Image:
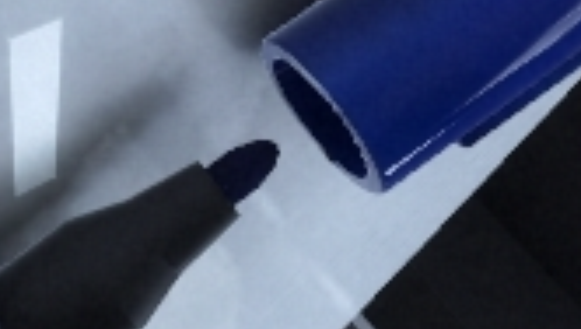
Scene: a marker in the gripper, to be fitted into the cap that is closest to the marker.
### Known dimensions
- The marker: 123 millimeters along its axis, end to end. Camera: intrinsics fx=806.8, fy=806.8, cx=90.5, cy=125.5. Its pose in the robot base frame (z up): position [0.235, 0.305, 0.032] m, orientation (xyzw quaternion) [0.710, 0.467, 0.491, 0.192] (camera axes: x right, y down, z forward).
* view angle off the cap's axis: 77 degrees
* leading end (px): (277, 144)
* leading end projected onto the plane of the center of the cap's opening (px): (310, 120)

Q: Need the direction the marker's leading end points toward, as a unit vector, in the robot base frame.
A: [-0.29, 0.96, 0.00]

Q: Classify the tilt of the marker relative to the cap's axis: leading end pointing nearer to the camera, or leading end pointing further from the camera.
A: nearer

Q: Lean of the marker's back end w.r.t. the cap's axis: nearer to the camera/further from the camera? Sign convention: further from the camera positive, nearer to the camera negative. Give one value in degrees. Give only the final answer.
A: 4
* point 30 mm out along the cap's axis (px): (54, 305)
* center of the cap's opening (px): (318, 118)
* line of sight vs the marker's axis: 85 degrees

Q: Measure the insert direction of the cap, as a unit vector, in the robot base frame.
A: [-0.21, 0.98, 0.00]
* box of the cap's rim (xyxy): [272, 58, 367, 178]

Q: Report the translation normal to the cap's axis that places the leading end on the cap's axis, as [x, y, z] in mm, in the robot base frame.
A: [-2.9, -0.6, 1.2]
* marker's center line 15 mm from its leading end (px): (153, 236)
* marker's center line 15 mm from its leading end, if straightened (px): (150, 234)
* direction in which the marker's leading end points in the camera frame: [0.79, -0.61, -0.08]
